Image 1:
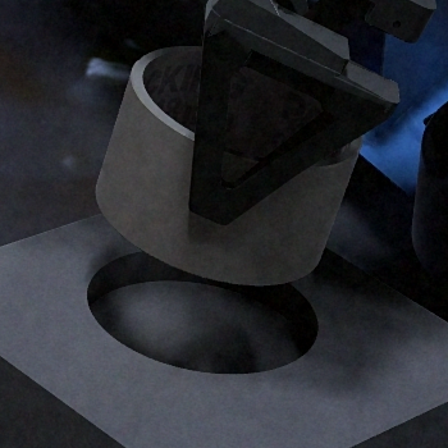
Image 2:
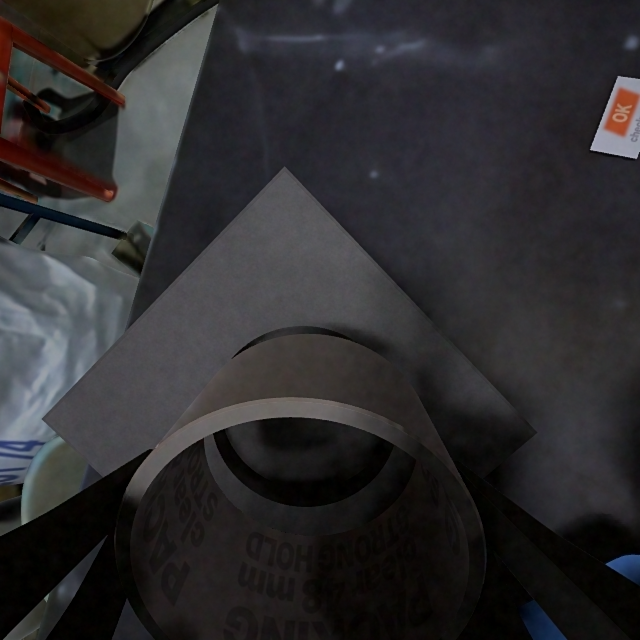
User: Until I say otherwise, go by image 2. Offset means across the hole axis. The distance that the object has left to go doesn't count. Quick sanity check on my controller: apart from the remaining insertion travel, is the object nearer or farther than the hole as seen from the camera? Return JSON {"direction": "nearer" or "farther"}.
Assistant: {"direction": "nearer"}

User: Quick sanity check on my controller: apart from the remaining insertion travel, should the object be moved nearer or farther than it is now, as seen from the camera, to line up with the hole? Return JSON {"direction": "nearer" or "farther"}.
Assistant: {"direction": "farther"}

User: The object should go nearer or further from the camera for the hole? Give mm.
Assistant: Further, 4.1 mm.

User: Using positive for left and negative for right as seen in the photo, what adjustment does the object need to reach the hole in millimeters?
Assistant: +4.3 mm

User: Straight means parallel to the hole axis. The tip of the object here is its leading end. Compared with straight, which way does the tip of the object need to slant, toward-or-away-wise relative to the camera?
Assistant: Away from the camera

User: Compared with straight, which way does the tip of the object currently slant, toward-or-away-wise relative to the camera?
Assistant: Toward the camera

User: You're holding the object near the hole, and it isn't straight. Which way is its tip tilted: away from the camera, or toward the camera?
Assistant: toward
